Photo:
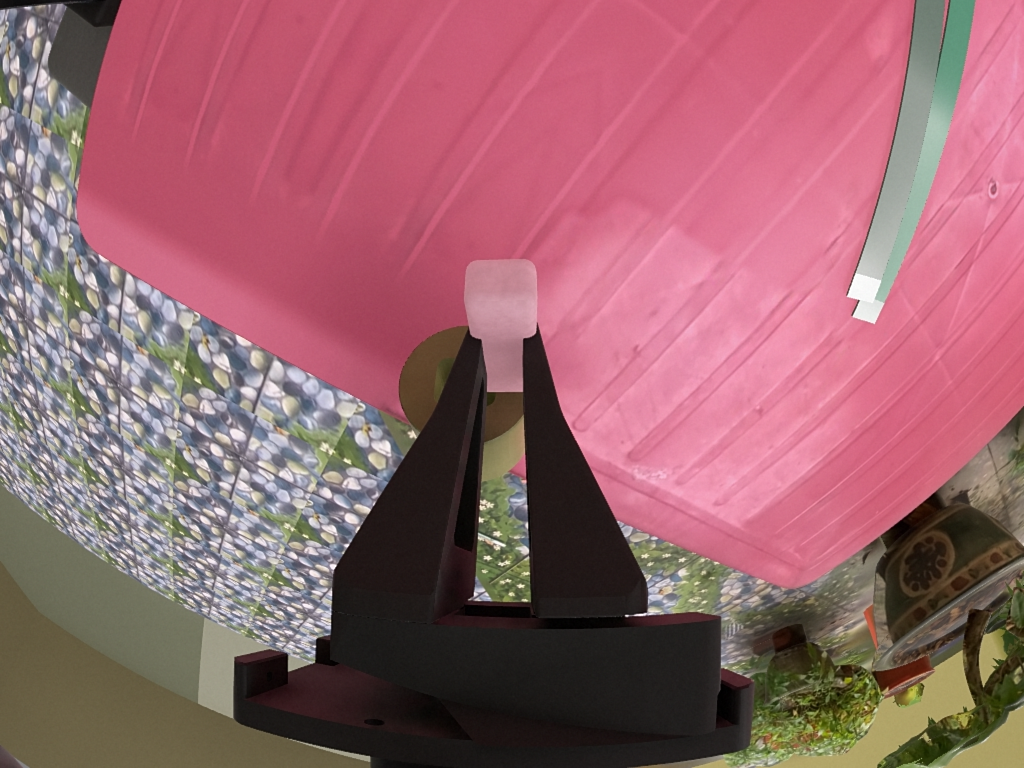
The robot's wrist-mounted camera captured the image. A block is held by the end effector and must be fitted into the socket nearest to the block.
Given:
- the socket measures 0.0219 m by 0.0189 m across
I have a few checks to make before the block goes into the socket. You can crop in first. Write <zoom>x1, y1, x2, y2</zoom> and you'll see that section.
<zoom>380, 180, 650, 450</zoom>
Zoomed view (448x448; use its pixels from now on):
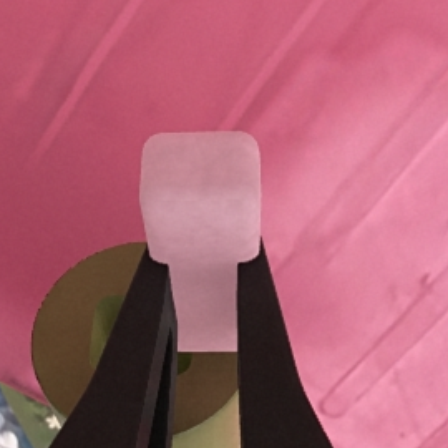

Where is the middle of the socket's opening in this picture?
x=142, y=334

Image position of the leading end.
x=211, y=323

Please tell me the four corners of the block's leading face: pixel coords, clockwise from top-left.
x=170, y=294, x=252, y=293, x=253, y=353, x=169, y=355

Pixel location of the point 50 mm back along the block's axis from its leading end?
x=199, y=161

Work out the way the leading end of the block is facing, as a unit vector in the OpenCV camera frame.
[0.03, 0.43, 0.90]

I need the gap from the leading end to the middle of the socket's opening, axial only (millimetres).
14.8 mm

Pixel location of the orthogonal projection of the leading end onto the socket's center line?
x=135, y=299

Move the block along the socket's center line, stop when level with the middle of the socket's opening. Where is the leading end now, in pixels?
x=212, y=357

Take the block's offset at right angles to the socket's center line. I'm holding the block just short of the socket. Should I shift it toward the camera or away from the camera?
I should shift it away from the camera.

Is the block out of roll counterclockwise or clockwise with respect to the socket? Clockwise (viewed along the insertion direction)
Counterclockwise

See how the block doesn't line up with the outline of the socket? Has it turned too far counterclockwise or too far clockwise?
counterclockwise

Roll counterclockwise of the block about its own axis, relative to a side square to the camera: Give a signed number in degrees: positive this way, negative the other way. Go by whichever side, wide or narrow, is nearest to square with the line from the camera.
-4

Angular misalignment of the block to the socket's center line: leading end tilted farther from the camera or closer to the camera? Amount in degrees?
Farther, 1°

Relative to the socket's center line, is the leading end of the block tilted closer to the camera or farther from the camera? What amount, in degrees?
Farther, 1°

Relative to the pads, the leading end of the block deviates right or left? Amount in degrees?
0°
